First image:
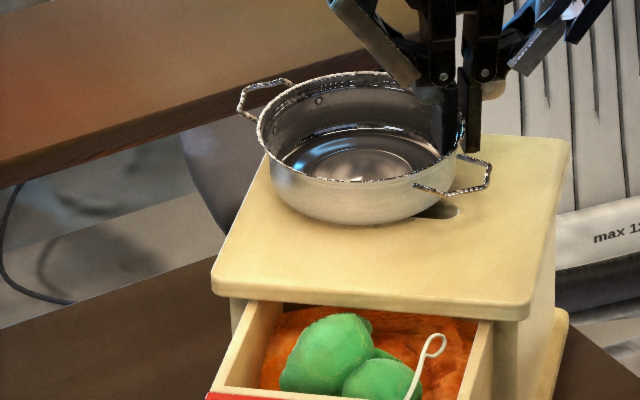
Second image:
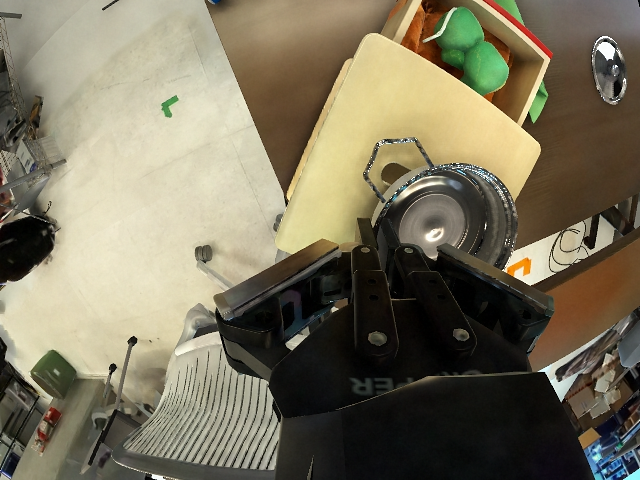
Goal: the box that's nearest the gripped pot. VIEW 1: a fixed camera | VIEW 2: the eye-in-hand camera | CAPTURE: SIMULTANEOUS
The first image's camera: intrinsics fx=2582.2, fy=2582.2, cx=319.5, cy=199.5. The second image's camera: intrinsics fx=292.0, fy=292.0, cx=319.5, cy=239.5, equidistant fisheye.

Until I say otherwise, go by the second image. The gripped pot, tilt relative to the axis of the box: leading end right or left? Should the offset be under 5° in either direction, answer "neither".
neither

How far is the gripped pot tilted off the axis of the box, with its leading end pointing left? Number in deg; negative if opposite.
0.5

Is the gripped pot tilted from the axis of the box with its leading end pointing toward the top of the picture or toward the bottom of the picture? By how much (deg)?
Down, 2.6°

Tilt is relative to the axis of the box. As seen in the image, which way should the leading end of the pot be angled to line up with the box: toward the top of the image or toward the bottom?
top

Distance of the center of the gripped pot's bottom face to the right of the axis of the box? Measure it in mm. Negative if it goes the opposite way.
11

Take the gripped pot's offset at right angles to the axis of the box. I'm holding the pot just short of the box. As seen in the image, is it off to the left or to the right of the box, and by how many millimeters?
To the right, 11 mm

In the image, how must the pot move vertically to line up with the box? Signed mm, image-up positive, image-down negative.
+25 mm

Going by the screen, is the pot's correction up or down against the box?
The correction is up on the screen.
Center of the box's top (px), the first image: (396, 205)
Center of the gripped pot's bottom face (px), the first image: (363, 177)
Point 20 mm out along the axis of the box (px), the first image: (395, 168)
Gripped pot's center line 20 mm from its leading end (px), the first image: (361, 142)
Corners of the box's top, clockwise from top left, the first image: (280, 118), (572, 139), (528, 304), (206, 276)
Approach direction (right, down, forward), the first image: [0.04, 0.86, 0.51]
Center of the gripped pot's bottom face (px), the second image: (432, 228)
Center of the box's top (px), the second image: (421, 191)
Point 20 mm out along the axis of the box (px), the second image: (432, 202)
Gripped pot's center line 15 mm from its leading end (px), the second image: (441, 237)
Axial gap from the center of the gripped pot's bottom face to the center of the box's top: 3 mm
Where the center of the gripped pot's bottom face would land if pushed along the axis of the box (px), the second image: (431, 226)
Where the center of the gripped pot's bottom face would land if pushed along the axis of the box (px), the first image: (363, 182)
